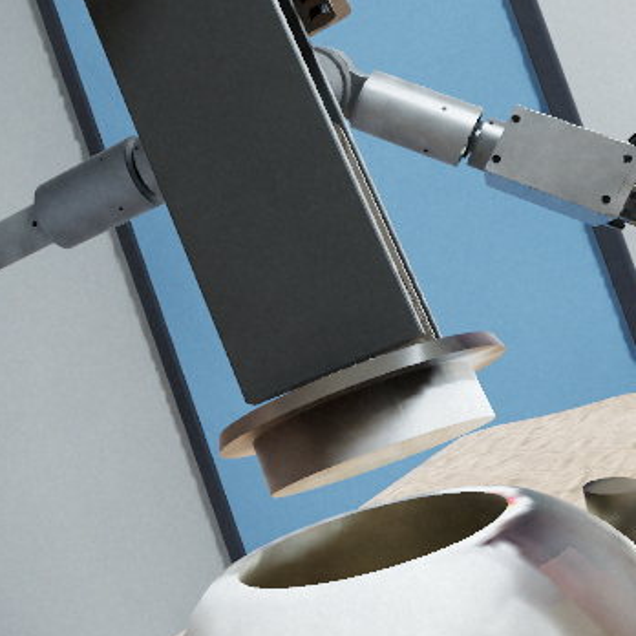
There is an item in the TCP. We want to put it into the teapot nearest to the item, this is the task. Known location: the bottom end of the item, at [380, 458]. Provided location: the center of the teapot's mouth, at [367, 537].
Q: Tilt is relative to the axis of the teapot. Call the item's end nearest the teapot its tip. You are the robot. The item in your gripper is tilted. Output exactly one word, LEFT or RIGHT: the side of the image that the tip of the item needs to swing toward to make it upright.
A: LEFT

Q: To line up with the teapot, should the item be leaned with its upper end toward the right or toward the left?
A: Its upper end should be leaned toward the right.

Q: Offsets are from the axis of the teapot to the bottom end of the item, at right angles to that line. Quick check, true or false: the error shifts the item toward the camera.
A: False

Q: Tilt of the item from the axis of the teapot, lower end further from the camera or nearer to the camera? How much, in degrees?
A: nearer, 13.3 degrees

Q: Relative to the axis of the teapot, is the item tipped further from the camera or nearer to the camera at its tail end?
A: further
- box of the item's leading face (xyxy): [271, 415, 495, 497]
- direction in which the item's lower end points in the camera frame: [0.31, 0.91, -0.27]
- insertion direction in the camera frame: [0.33, 0.95, -0.04]
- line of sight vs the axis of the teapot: 77.3 degrees
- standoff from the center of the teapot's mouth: 9.0 mm
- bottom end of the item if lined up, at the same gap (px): [346, 479]
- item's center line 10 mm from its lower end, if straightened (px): [358, 396]
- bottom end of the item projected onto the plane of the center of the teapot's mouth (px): [400, 514]
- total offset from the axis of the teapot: 10.7 mm
